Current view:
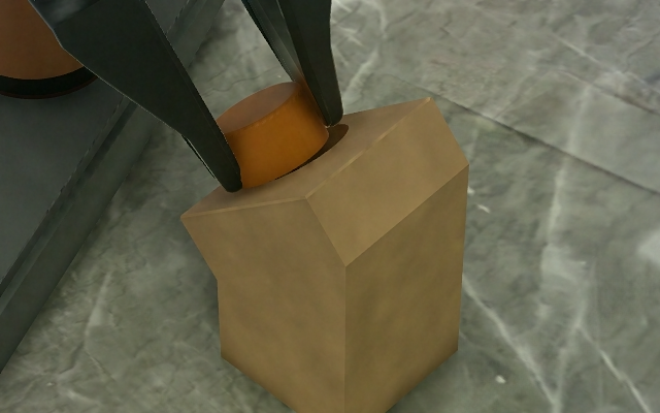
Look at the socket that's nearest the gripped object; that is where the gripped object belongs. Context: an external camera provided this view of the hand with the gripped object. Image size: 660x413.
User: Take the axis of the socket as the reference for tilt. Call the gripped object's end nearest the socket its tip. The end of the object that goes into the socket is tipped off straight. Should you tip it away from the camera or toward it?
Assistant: toward
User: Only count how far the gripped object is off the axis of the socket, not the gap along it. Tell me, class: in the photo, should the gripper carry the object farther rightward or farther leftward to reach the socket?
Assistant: It should carry it farther rightward.
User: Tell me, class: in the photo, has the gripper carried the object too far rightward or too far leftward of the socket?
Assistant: It has carried it too far leftward.
